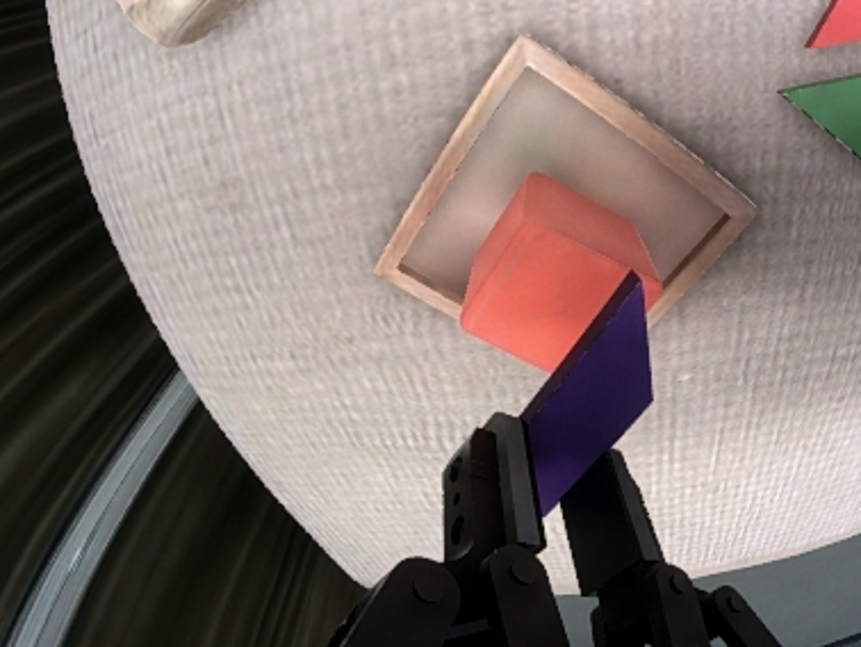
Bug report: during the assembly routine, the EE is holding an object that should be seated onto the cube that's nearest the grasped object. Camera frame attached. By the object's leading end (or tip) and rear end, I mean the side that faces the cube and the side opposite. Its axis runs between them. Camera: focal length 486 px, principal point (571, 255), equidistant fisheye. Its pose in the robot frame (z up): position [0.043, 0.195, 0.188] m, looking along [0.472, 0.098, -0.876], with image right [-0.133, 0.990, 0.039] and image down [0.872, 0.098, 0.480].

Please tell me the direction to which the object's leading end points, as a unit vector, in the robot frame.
[0.09, -0.19, -0.98]

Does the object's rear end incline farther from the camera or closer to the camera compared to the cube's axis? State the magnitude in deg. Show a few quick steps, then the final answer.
Leading end at (578, 407)
10 mm back along its center line: (589, 434)
If it were straight, that would be at (580, 437)
The difference has a component of 1.6 px closer to the camera
At about 2.63 px/mm, that's 1.6 / 2.63 = 0.6 mm
Its rear end leans asin(0.6 / 10) = 3° that way, so its leading end points farther from the camera
Answer: 3 degrees closer

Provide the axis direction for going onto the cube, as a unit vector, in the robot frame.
[0.00, 0.00, -1.00]

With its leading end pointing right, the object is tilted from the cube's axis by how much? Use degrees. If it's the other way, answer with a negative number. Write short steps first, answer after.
Leading end at (578, 407)
10 mm back along its center line: (589, 434)
If it were straight, that would be at (580, 437)
The difference has a component of 8.4 px right
At about 4.2 px/mm, that's 8.4 / 4.2 = 2.0 mm
Its rear end leans asin(2.0 / 10) = 12° that way, so its leading end points left
Answer: -12

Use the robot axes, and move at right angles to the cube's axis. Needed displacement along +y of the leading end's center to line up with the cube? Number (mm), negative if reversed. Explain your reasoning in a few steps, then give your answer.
Move right ≈ -4.3 mm, along [-0.16, 0.99, 0.00]
Move farther from the camera ≈ 3.8 mm, along [0.99, 0.16, 0.00]
y: -4.3 × 0.99 + 3.8 × 0.16 = -3.6 mm
Answer: -3.6

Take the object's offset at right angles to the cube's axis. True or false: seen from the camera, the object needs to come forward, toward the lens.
False

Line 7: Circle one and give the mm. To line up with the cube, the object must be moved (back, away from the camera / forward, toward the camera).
Back, away from the camera, 3.8 mm

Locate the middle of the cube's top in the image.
(559, 313)

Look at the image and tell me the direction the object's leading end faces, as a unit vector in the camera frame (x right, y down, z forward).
[-0.23, -0.41, 0.88]

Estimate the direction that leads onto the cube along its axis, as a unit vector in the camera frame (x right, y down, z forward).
[-0.04, -0.48, 0.88]

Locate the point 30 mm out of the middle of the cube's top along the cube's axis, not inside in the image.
(561, 373)

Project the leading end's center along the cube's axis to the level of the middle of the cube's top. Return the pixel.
(571, 303)

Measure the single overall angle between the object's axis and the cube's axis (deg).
12
